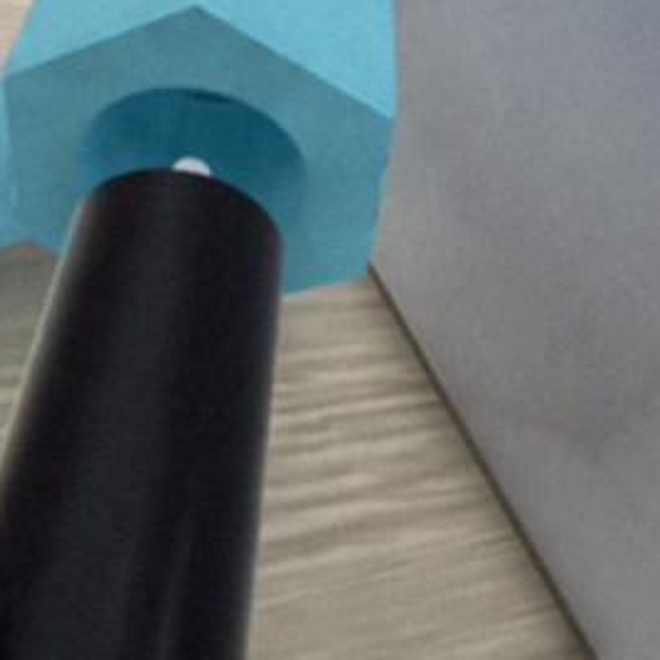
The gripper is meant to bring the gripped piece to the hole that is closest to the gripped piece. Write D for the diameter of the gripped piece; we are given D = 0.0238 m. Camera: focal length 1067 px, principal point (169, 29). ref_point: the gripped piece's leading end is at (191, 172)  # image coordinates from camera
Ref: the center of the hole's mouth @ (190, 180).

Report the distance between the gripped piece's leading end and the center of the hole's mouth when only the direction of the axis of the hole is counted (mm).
1.1 mm

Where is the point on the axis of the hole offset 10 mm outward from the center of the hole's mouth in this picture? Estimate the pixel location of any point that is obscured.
(178, 240)

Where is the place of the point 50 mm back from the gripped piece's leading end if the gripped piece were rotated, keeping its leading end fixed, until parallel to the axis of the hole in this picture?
(109, 592)

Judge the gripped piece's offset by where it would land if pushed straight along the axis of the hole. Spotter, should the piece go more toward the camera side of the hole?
No

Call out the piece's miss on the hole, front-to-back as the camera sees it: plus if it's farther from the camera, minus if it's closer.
-2.5 mm

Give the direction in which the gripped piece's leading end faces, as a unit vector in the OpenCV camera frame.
[0.15, -0.59, 0.79]

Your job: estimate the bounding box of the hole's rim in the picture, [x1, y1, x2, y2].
[74, 87, 309, 261]

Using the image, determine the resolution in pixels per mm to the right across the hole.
8.3

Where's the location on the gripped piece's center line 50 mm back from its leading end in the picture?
(107, 596)

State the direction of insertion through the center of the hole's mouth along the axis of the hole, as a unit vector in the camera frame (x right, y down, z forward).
[0.15, -0.58, 0.80]
